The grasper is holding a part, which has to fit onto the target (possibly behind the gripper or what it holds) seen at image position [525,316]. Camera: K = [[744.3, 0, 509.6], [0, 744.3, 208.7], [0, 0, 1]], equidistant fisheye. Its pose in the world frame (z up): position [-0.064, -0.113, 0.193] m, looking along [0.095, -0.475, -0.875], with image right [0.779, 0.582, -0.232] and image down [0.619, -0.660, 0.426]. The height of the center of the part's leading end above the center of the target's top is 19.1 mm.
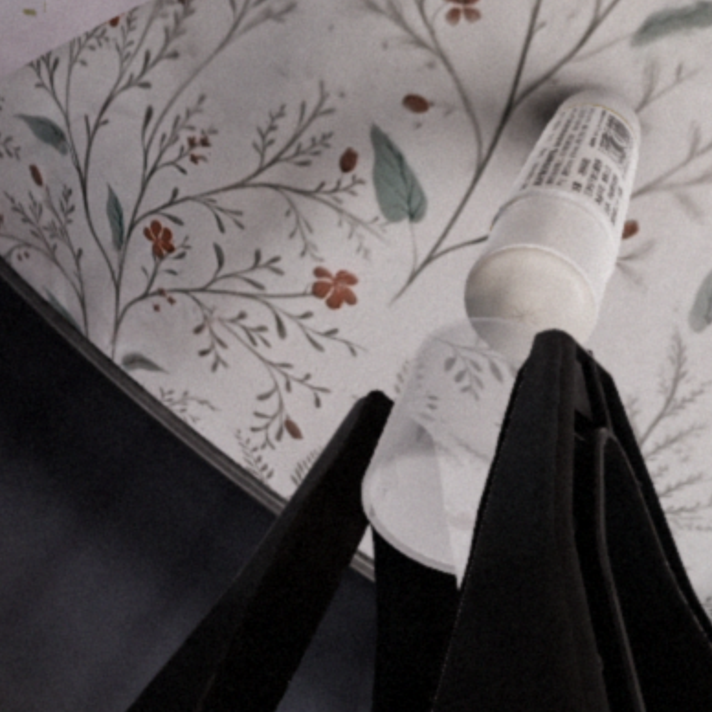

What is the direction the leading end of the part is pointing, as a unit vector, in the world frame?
[-0.07, 0.01, -1.00]

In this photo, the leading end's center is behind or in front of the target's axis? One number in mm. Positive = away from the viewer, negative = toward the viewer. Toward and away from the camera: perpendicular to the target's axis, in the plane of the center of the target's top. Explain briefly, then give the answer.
Leading end at [498, 387], target at [525, 316]
Gap along the axis ≈ 19.1 mm
Pushed straight on, it lands at [526, 316]
Its miss has a component of 1.0 px toward the viewer
Scale that way ≈ 4.86 px/mm
Offset = 1.0 / 4.86 = 0.2 mm
=> -0.2

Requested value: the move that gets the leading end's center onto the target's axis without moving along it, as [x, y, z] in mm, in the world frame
[-0.1, -0.3, 0.0]

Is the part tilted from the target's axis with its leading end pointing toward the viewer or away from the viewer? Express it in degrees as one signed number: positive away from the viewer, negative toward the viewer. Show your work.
Leading end at [498, 387]
20 mm back along its center line: [467, 491]
If it were straight, that would be at [459, 485]
The difference has a component of 3.4 px away from the viewer
At about 5.01 px/mm, that's 3.4 / 5.01 = 0.7 mm
Its tail end leans asin(0.7 / 20) = 2° that way, so its leading end points toward the viewer
=> -2

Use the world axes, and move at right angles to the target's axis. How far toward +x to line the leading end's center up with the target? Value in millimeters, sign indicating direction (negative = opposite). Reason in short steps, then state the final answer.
Move to the right ≈ -0.2 mm, along [0.94, 0.34, 0.00]
Move away from the viewer ≈ 0.2 mm, along [0.34, -0.94, 0.00]
x: -0.2 × 0.94 + 0.2 × 0.34 = -0.1 mm
=> -0.1

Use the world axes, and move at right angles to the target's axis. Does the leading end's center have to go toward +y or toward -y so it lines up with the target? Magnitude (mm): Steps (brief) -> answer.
Move to the right ≈ -0.2 mm, along [0.94, 0.34, 0.00]
Move away from the viewer ≈ 0.2 mm, along [0.34, -0.94, 0.00]
y: -0.2 × 0.34 + 0.2 × -0.94 = -0.3 mm
=> 0.3 mm -y
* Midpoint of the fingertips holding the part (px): [473, 396]
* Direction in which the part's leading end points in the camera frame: [0.18, -0.48, 0.86]
